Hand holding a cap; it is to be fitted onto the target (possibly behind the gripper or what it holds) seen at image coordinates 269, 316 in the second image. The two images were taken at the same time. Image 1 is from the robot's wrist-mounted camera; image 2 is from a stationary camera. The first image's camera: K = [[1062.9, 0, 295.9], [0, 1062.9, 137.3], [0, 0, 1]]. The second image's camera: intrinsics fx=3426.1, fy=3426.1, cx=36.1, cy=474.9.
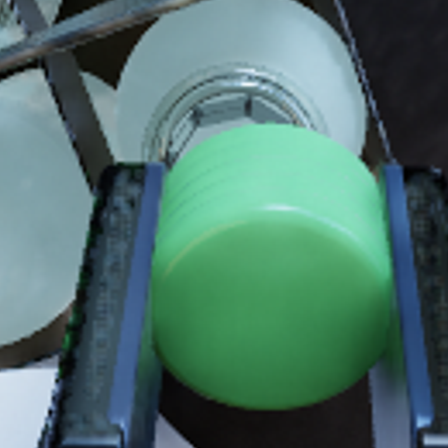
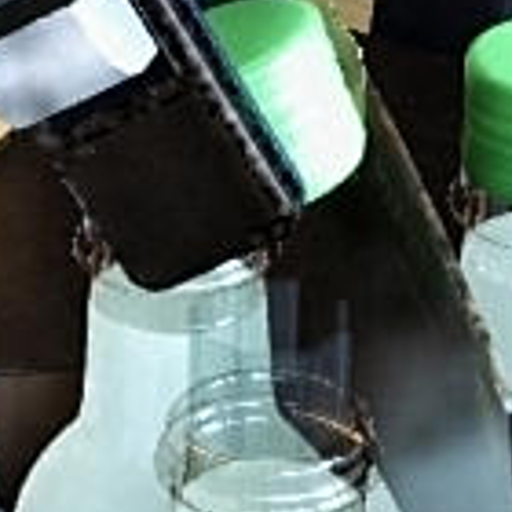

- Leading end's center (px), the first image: [269, 219]
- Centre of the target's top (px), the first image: [234, 183]
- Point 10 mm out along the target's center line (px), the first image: [233, 198]
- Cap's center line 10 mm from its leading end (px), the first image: [269, 272]
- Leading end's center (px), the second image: [262, 179]
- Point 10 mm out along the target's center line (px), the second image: [269, 242]
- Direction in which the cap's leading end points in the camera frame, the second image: [0.36, 0.83, 0.42]
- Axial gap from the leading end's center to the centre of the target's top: 20.5 mm
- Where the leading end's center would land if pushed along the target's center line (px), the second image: [261, 334]
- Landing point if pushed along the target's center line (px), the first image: [268, 184]
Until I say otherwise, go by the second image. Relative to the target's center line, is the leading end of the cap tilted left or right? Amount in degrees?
20° right
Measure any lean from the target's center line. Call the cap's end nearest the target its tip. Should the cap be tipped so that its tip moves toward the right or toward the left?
Its tip should move toward the left.
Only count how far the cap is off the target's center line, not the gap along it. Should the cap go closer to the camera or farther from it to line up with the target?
Farther
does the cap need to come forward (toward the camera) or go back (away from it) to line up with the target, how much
back, 4.2 mm
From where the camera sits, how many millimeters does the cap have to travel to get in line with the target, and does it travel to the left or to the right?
0.9 mm, to the right
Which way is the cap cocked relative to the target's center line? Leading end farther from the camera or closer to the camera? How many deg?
4° closer
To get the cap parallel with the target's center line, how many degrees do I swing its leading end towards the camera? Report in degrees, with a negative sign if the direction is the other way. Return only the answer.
-4
